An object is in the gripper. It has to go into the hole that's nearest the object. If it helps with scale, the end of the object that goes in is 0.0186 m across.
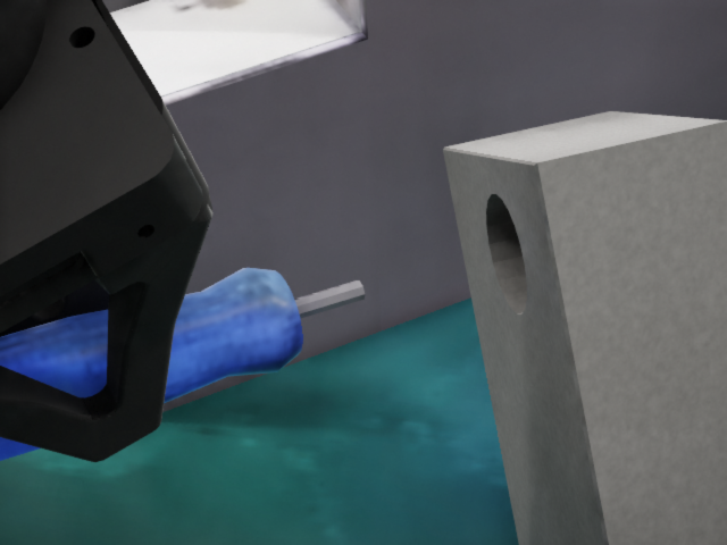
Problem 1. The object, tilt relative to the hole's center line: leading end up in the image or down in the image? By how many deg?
up, 4 degrees
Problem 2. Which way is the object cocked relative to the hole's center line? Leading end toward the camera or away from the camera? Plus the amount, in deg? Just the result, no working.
away, 9 degrees
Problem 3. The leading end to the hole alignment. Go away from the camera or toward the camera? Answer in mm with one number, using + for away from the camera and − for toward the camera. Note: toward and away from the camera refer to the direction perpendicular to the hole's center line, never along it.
-0.4
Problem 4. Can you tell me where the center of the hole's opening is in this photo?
(506, 254)
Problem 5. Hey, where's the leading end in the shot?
(360, 289)
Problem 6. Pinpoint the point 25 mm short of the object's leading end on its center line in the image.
(241, 325)
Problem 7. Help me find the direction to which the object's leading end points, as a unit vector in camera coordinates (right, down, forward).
[0.90, -0.27, 0.34]
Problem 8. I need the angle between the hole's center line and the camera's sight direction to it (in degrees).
76 degrees
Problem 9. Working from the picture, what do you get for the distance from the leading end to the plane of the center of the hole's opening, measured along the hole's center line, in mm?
29.6 mm
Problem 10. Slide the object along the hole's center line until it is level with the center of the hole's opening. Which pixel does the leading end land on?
(506, 256)
